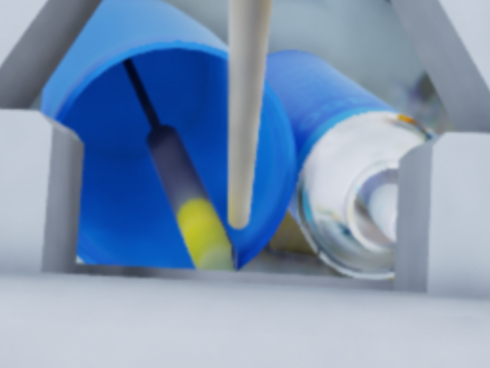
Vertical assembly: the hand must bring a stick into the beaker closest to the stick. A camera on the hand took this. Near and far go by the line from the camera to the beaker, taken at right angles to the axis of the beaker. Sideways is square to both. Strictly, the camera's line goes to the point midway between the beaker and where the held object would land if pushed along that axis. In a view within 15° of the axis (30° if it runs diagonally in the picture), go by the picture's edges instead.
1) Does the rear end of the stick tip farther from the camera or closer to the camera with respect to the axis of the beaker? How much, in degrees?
25 deg closer

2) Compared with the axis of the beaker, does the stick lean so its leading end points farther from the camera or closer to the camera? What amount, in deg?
25 deg farther

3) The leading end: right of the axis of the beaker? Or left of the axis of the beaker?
Right

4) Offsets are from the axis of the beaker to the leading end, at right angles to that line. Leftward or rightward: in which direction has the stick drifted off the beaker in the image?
Rightward

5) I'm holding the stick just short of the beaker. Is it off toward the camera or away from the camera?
It's off away from the camera.

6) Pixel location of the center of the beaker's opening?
(172, 167)

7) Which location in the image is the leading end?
(238, 218)

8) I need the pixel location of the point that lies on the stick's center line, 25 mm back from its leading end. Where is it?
(239, 204)

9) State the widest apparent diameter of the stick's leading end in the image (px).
22

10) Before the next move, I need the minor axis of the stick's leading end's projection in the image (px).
21

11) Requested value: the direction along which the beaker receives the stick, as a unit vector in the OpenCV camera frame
[-0.19, -0.04, 0.98]

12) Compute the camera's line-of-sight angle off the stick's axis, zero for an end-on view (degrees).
8

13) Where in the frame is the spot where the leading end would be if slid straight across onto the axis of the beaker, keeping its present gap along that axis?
(182, 186)
